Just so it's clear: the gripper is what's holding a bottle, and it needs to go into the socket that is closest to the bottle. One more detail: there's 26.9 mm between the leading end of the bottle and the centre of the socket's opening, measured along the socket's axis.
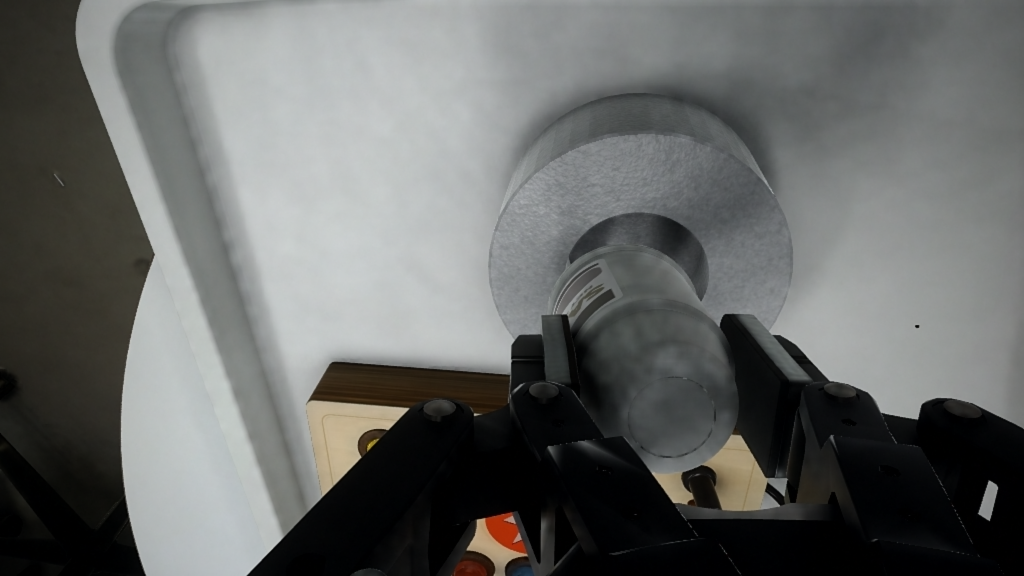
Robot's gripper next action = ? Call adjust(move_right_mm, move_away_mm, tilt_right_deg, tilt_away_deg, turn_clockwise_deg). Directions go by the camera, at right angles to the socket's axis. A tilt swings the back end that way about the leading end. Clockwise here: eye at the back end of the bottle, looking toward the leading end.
adjust(5.0, 1.6, -8, 15, 0)
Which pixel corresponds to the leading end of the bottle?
(622, 318)
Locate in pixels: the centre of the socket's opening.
(636, 277)
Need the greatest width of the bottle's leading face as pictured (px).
154
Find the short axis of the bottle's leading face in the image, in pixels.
144
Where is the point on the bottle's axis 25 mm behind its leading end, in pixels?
(636, 345)
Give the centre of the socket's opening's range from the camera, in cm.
22.9 cm
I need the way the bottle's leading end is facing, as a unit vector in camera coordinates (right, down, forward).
[0.01, -0.24, 0.97]
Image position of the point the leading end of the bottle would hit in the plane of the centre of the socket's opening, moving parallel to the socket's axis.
(620, 274)
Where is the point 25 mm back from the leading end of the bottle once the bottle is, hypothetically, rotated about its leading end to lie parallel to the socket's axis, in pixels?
(623, 368)
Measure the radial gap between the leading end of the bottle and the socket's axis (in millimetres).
5.3
